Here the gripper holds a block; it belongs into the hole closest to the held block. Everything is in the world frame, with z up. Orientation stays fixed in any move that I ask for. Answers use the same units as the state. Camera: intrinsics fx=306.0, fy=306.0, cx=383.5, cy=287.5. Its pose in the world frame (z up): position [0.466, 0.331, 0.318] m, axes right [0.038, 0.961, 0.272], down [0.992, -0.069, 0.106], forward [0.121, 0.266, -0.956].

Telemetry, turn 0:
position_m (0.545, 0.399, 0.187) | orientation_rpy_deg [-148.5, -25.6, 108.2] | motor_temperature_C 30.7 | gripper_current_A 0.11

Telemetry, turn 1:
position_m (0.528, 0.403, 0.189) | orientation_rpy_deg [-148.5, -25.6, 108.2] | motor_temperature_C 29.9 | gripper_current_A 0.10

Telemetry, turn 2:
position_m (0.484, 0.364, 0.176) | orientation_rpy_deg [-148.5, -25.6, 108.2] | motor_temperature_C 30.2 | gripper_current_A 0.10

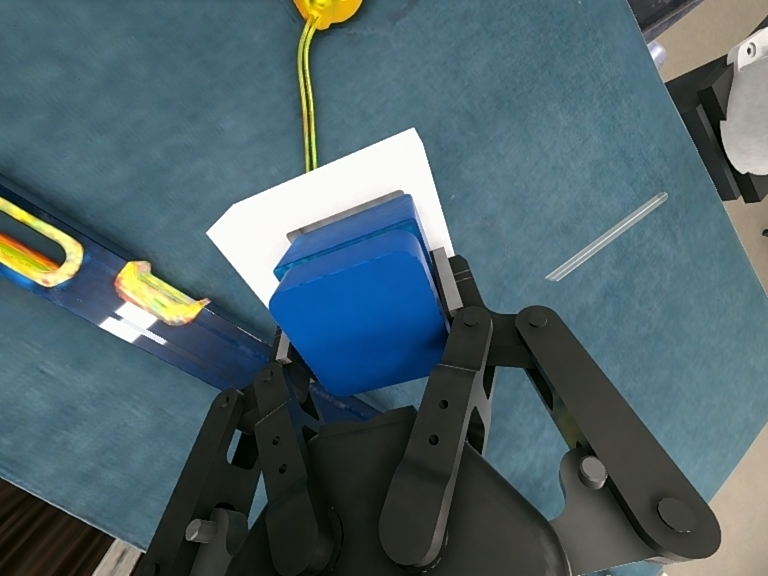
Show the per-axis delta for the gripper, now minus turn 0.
(-0.061, -0.035, -0.011)
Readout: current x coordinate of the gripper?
0.484 m
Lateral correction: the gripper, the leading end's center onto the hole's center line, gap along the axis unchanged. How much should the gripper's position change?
(-0.001, -0.004, -0.001)
